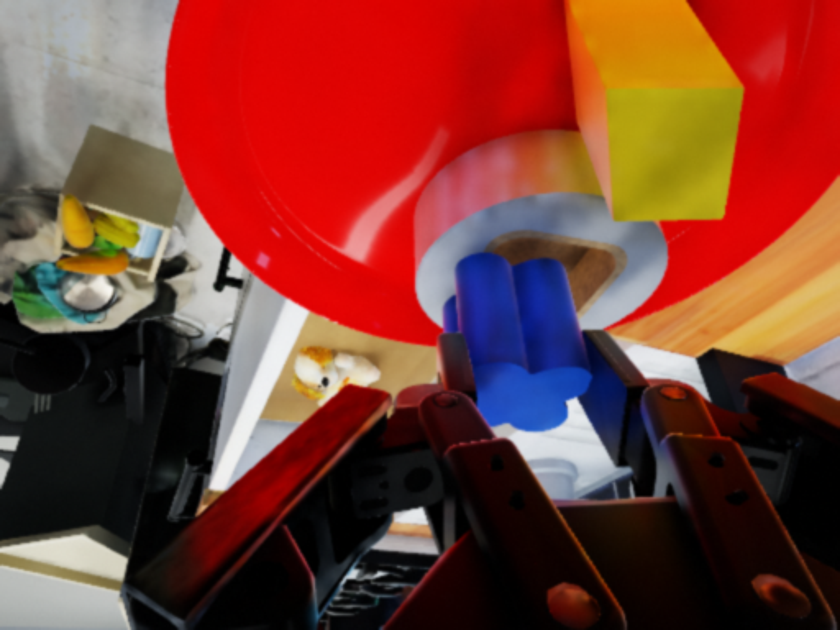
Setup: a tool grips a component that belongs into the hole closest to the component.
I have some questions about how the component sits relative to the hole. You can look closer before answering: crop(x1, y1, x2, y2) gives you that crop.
crop(360, 90, 760, 490)
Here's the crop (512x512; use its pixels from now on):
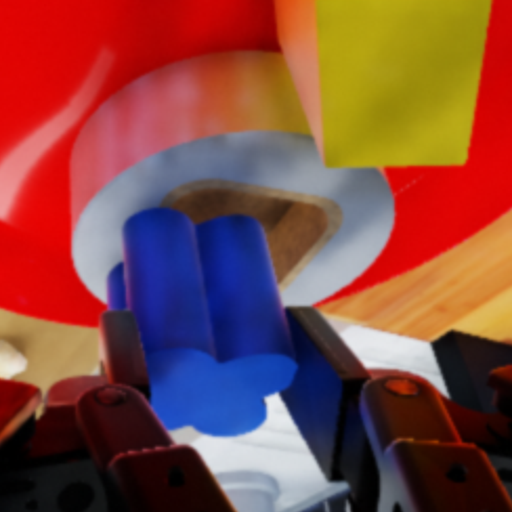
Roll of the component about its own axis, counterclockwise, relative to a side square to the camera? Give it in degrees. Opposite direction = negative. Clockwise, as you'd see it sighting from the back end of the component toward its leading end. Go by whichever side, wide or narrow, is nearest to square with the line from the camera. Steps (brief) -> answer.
Across its leading end, its midline runs from (113, 254) to (249, 266)
Square to the camera, that would run from (113, 271) to (253, 249)
So it's rolled about 21° clockwise
Answer: -21
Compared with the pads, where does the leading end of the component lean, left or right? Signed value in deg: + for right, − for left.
0
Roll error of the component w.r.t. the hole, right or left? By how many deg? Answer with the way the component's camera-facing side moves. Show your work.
Across its leading end, its midline runs from (113, 254) to (249, 266)
Matched to the hole, that would run from (115, 249) to (247, 271)
So it's rolled about 6° left
Answer: left, 6 degrees
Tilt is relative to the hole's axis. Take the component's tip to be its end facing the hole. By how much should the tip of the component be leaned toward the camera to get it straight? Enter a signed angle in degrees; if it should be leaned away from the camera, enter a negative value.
5°
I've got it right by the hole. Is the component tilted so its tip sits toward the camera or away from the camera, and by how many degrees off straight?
Tip away from the camera, 5°
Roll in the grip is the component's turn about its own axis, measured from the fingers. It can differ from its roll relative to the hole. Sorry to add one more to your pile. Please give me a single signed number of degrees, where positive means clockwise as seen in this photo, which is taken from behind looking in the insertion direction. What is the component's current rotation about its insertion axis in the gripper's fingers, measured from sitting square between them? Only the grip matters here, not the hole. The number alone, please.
10
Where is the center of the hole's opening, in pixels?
(229, 248)
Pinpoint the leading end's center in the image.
(182, 260)
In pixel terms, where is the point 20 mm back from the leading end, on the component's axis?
(192, 324)
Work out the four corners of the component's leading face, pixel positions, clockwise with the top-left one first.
(128, 202), (275, 217), (227, 308), (99, 298)
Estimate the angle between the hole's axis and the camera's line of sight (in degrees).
54 degrees
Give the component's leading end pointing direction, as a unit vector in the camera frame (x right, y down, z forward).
[-0.03, -0.78, 0.63]
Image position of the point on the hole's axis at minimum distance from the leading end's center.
(230, 253)
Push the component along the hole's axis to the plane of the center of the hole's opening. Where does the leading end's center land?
(181, 254)
